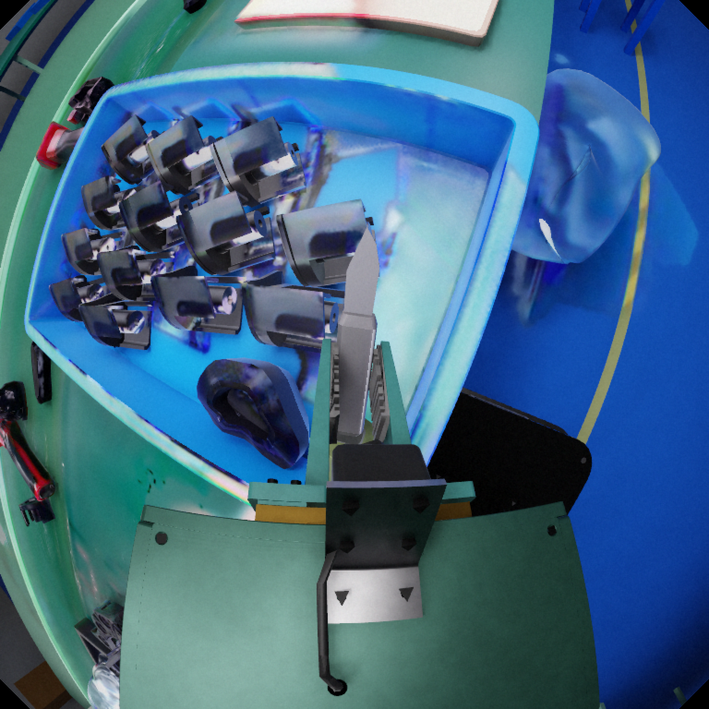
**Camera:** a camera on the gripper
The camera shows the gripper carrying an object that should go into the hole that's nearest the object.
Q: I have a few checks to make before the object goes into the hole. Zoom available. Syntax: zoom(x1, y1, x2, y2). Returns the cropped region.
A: zoom(270, 340, 400, 470)
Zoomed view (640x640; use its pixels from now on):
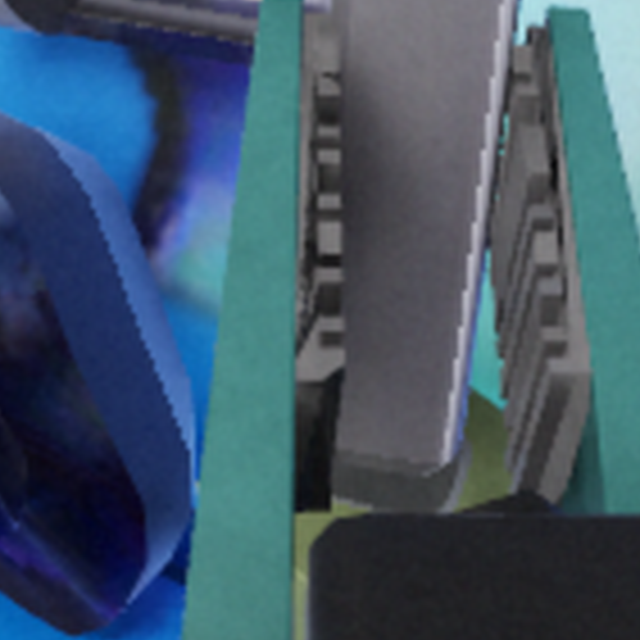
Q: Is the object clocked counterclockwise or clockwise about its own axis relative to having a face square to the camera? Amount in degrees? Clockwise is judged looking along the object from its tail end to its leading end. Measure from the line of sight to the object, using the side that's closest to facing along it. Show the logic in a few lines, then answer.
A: Across its leading end, its midline runs from (320, 435) to (447, 457)
Square to the camera, that would run from (319, 439) to (448, 452)
So it's rolled about 6° clockwise
Final answer: 6 degrees clockwise
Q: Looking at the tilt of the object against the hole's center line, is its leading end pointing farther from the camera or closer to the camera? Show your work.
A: Leading end at (384, 446)
50 mm back along its center line: (417, 101)
If it were straight, that would be at (416, 114)
The difference has a component of 13.5 px farther from the camera
At about 5.96 px/mm, that's 13.5 / 5.96 = 2.3 mm
Its tail end leans asin(2.3 / 50) = 3° that way, so its leading end points closer to the camera
Final answer: closer
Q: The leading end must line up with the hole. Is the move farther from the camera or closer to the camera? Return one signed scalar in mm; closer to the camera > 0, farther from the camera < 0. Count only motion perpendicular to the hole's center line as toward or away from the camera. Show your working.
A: Leading end at (384, 446), hole at (369, 457)
Gap along the axis ≈ 3.1 mm
Pushed straight in, it lands at (382, 462)
Its miss has a component of 4.5 px closer to the camera
Scale that way ≈ 6.18 px/mm
Offset = 4.5 / 6.18 = 0.7 mm
Final answer: -0.7
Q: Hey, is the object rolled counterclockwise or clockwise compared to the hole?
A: counterclockwise
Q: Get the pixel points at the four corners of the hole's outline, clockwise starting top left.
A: (302, 394), (469, 435), (440, 523), (265, 477)
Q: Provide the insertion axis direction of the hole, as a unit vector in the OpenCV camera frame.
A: [-0.08, 0.81, 0.58]
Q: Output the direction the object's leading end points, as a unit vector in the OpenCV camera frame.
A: [-0.08, 0.84, 0.54]
